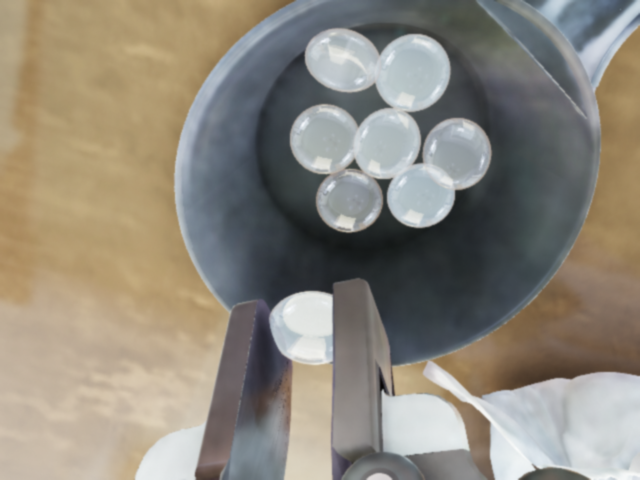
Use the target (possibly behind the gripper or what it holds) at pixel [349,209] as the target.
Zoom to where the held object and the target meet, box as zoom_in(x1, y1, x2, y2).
zoom_in(130, 120, 430, 420)
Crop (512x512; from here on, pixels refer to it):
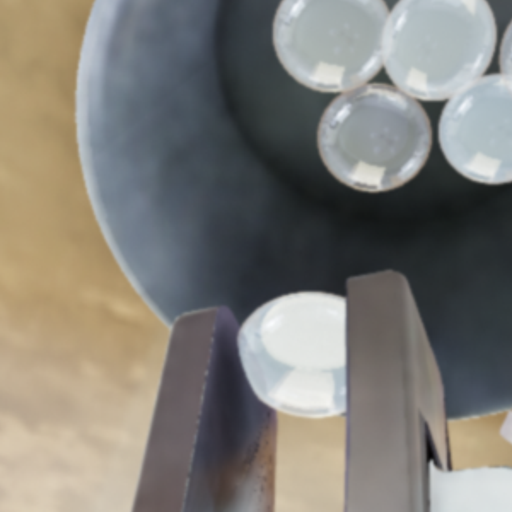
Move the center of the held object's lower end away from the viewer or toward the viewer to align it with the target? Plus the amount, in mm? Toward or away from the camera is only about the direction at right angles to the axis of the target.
7 mm toward
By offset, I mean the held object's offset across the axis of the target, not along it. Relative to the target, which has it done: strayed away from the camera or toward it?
away
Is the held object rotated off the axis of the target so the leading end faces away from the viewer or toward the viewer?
Toward
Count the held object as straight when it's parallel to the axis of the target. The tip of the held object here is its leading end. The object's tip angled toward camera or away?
toward
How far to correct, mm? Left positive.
-8 mm
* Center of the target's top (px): x=375, y=152
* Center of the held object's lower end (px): x=313, y=334
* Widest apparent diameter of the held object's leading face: 142 px
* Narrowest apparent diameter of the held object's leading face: 97 px
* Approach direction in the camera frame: [0.03, -0.45, 0.89]
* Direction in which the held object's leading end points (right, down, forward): [0.03, -0.63, 0.78]
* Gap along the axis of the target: 41 mm
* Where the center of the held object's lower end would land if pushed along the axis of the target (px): x=324, y=191
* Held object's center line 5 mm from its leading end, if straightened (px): x=312, y=358
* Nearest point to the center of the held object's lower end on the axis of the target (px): x=381, y=286
